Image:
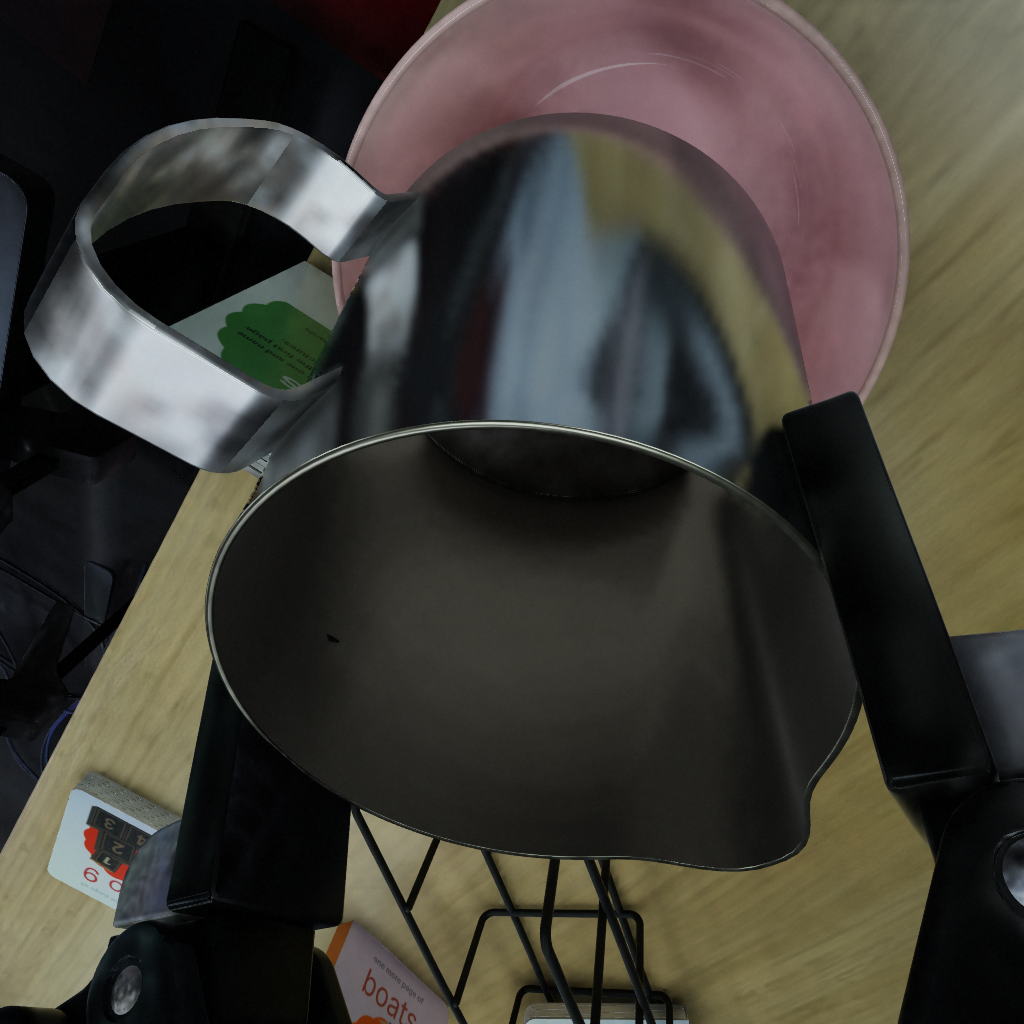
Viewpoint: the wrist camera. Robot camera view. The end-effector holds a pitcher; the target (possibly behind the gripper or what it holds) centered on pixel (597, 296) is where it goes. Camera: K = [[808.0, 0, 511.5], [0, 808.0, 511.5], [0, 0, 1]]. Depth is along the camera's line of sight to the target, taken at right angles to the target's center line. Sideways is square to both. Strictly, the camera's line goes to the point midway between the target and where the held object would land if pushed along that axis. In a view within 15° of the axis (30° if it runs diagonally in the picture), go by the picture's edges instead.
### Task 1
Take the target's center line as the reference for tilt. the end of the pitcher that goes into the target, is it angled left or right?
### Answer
left
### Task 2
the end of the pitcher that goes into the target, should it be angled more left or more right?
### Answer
right
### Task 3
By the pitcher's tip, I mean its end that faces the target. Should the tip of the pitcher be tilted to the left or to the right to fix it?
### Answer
The tip should be tilted to the right.
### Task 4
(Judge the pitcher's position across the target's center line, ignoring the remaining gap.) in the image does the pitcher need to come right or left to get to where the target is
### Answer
right
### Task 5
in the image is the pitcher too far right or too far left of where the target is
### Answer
too far left
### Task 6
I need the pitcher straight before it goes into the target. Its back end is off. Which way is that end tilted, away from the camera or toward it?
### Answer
Away from the camera.
